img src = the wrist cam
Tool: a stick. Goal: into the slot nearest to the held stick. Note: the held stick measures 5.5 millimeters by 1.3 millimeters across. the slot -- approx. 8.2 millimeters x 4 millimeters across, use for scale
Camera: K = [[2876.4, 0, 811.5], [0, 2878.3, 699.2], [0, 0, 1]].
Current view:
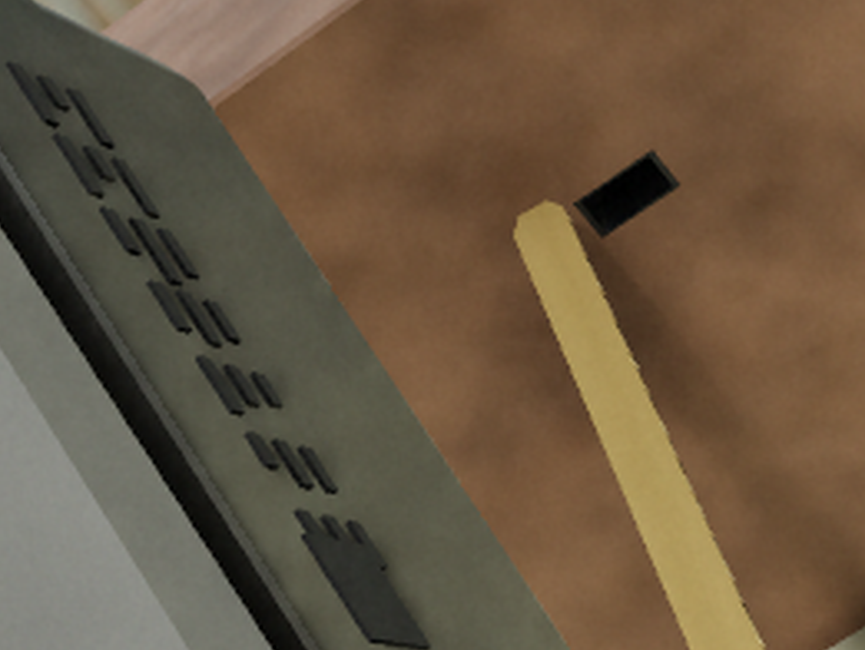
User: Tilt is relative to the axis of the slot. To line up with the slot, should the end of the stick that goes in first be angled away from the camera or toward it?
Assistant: away

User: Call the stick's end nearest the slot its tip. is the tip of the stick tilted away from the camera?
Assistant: no

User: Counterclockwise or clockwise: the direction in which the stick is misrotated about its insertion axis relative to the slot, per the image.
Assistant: clockwise

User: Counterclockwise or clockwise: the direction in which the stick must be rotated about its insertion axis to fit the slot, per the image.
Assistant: counterclockwise

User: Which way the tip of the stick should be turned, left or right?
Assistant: It should be turned to the right.

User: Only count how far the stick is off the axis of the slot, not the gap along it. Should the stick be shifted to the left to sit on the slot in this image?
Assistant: No
